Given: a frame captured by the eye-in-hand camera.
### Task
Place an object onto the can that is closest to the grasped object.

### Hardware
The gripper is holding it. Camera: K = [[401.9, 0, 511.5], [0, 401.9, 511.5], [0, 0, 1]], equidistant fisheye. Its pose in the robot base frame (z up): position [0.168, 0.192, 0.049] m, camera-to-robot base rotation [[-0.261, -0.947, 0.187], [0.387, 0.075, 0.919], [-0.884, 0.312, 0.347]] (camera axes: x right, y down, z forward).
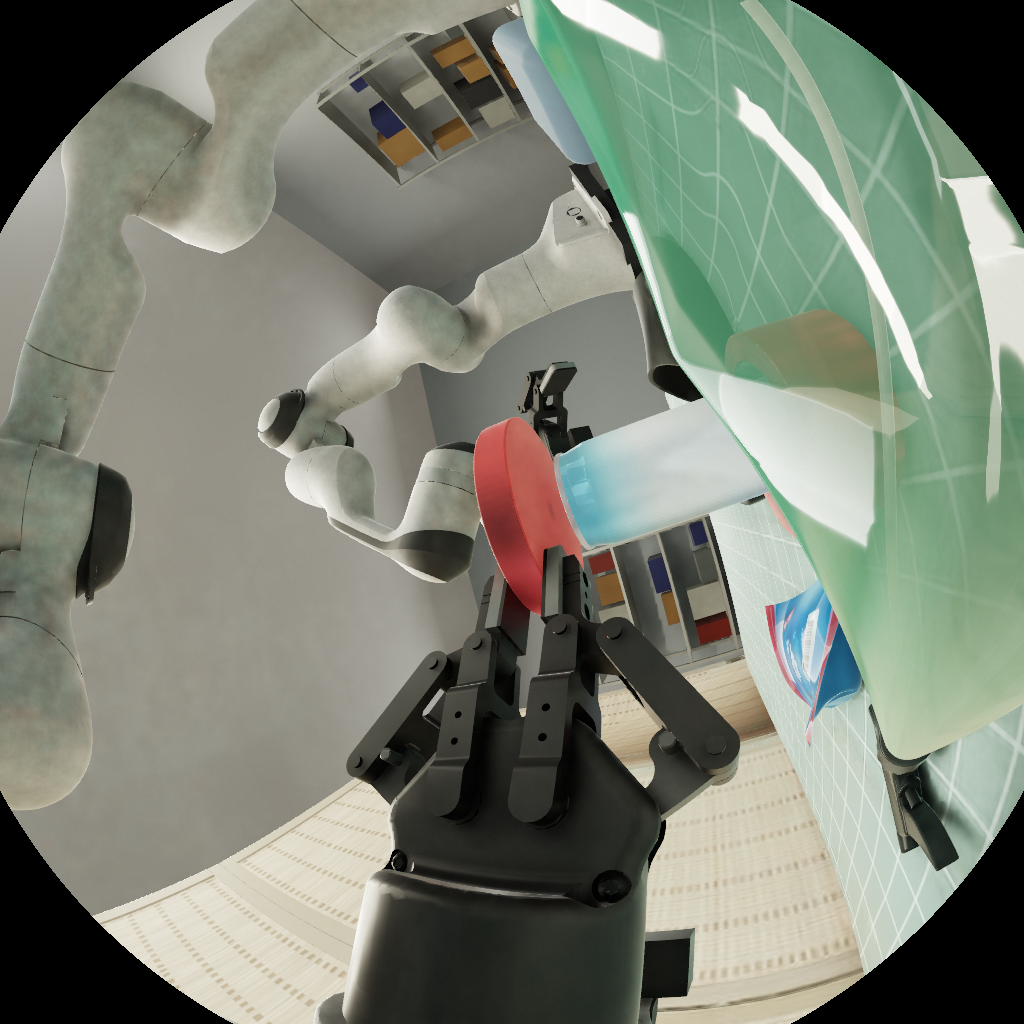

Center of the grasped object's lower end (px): (551, 510)
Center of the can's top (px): (573, 501)
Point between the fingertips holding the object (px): (537, 578)
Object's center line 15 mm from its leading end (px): (523, 519)
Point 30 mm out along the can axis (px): (519, 520)
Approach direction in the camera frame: [0.88, -0.31, -0.35]
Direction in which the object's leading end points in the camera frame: [0.89, -0.30, -0.34]
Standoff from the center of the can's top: 11 mm
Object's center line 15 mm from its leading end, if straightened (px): (523, 520)
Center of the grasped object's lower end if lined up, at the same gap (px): (553, 508)
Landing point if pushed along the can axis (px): (572, 503)

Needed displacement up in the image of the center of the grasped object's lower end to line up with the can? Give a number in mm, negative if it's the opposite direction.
+1

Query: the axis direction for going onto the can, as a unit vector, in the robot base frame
[0.00, 0.00, -1.00]

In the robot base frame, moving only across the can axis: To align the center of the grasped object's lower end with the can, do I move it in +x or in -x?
+x

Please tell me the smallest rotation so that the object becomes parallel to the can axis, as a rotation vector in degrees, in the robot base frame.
[-1, -1, 0]

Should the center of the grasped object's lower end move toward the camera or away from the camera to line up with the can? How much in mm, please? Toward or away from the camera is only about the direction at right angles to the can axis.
Can't tell exactly from this view: somewhere between 2 mm toward and 9 mm away. A closer look or another angle would help.

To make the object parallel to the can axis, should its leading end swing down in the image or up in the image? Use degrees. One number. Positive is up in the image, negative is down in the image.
+1

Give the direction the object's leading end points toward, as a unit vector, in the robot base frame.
[-0.02, 0.01, -1.00]
